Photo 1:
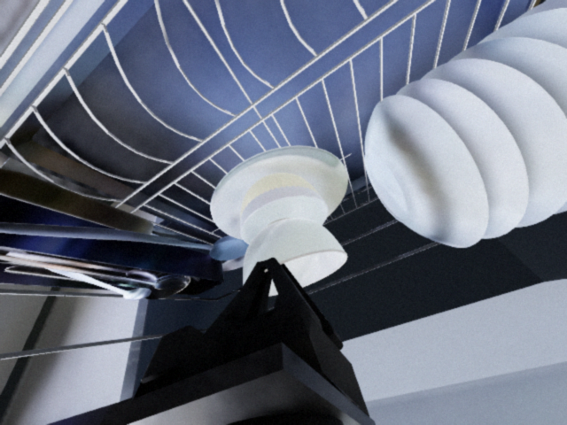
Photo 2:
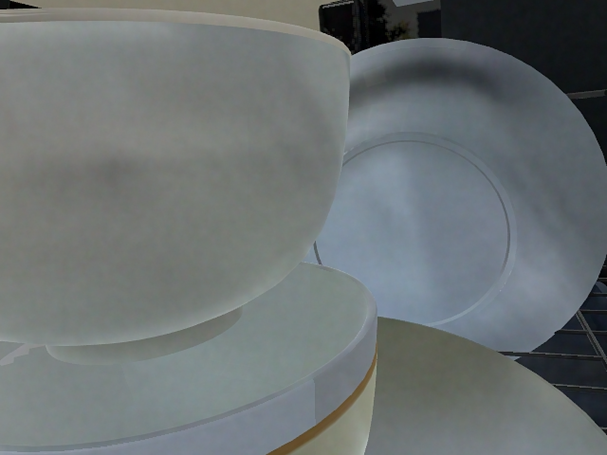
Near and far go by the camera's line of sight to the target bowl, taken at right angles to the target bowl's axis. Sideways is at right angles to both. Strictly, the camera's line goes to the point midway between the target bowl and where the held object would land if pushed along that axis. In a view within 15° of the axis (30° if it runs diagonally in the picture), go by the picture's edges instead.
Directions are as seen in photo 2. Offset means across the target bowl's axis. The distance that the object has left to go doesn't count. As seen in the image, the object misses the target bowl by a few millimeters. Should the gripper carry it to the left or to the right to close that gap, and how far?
To the right, 5.5 mm
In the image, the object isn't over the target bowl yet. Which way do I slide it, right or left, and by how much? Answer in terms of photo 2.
Right, 5.5 mm
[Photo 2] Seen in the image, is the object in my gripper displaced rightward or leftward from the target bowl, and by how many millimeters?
Leftward, 5.5 mm
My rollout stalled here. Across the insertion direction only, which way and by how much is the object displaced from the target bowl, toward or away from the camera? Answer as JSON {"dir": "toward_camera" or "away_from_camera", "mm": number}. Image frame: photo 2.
{"dir": "toward_camera", "mm": 4.8}
